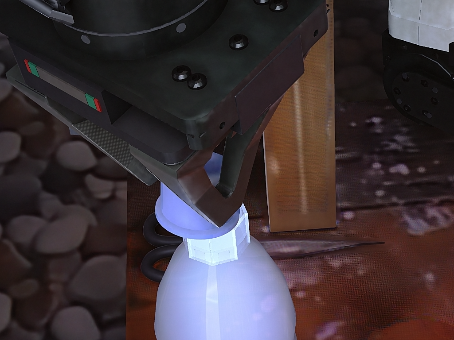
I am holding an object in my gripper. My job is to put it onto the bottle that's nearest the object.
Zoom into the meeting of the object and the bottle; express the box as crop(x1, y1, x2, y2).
crop(110, 110, 300, 300)
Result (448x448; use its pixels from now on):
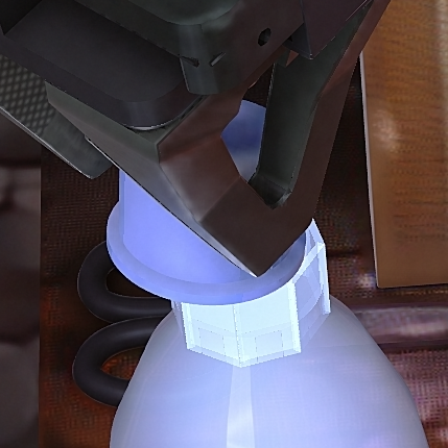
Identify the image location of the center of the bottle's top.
[243, 242]
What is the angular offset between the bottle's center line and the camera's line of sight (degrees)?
47
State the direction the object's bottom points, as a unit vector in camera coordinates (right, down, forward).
[-0.07, 0.81, 0.59]
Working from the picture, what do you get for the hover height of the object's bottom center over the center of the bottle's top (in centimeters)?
0.7
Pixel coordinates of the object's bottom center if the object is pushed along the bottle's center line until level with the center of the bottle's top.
[209, 272]
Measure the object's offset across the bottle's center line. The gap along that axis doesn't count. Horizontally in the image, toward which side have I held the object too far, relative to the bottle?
The left.
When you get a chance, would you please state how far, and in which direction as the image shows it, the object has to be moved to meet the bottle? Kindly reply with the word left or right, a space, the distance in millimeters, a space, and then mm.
right 6 mm
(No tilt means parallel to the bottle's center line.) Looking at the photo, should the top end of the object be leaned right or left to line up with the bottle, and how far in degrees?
Left, 9°
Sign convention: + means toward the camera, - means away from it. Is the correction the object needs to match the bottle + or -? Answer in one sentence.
The correction is -.
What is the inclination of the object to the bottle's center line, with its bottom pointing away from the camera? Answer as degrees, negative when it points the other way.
-4
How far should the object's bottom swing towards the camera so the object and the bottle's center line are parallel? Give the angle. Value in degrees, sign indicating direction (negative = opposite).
-4
